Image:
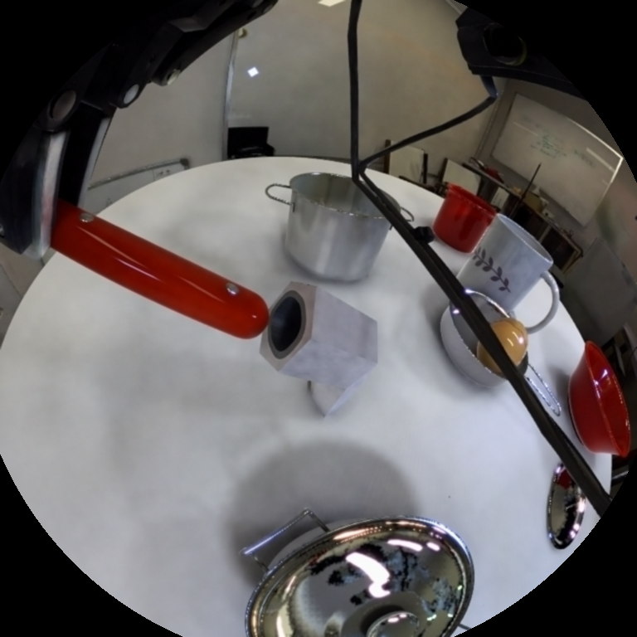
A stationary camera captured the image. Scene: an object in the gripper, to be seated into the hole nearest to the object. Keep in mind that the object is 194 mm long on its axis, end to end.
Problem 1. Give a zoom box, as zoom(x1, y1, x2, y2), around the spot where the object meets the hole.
zoom(110, 190, 410, 490)
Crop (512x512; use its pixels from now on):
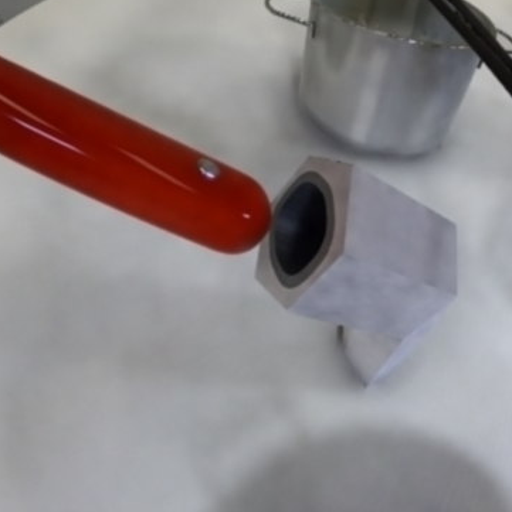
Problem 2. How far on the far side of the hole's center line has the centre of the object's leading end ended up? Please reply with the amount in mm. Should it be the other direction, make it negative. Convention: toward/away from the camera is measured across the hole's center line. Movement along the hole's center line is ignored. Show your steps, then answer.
Leading end at [266, 226], hole at [298, 226]
Gap along the axis ≈ 5.2 mm
Pushed straight in, it lands at [287, 234]
Its miss has a component of 7.4 px away from the camera
Scale that way ≈ 2.42 px/mm
Offset = 7.4 / 2.42 = 3.1 mm
So: 3.1
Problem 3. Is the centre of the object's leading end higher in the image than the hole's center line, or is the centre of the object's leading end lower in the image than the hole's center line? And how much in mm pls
2.3 mm lower
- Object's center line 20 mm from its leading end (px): [176, 188]
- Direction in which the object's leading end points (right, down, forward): [0.72, 0.35, 0.60]
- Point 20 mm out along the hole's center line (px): [209, 189]
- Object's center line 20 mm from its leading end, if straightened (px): [175, 189]
